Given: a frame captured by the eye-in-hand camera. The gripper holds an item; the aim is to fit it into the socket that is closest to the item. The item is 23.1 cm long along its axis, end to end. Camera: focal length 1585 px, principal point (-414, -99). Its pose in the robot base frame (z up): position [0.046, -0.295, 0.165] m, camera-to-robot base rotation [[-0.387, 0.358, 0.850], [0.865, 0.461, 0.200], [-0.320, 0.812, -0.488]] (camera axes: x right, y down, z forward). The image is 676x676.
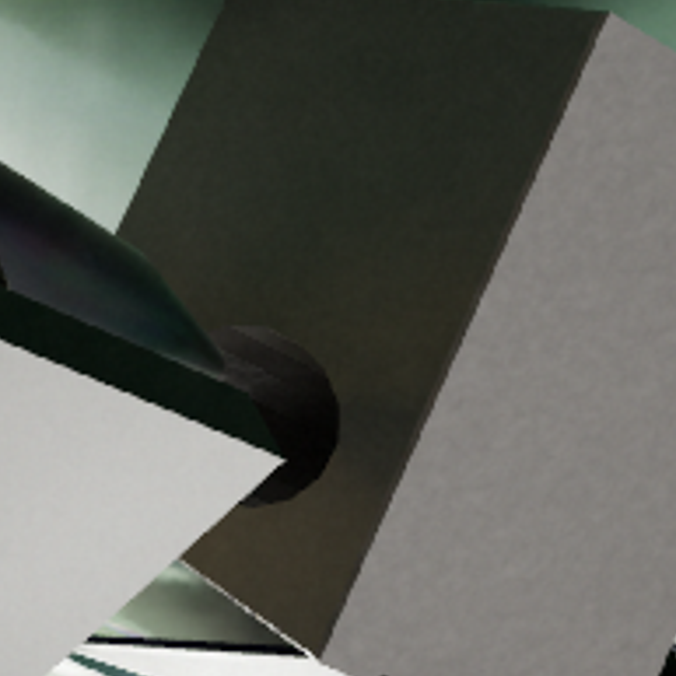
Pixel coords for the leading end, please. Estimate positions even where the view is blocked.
(207, 362)
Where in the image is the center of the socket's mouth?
(239, 412)
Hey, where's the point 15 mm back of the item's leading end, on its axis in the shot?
(124, 319)
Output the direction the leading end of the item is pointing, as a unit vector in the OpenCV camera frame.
[0.87, 0.47, 0.18]
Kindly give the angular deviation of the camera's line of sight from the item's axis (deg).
53.9
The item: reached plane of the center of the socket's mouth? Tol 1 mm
No
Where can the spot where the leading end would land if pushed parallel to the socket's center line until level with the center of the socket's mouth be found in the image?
(243, 380)
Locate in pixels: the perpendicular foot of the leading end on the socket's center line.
(203, 393)
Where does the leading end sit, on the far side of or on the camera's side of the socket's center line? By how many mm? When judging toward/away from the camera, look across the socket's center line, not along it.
2.1 mm to the far side
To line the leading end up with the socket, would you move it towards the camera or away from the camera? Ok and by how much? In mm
2.1 mm towards
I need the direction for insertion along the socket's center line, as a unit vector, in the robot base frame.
[0.00, 1.00, 0.00]
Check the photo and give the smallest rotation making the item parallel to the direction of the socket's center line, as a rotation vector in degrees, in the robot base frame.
[-1, 0, -1]
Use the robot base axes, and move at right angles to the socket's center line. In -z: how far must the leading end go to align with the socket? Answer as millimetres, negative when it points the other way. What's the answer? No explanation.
-4.8
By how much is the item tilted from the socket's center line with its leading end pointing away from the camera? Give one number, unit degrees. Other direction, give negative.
-1.1
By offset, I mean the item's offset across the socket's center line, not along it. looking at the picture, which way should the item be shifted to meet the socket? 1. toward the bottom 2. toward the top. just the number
1
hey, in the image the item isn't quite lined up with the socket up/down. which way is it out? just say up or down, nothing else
up
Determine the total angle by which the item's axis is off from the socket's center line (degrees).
1.1
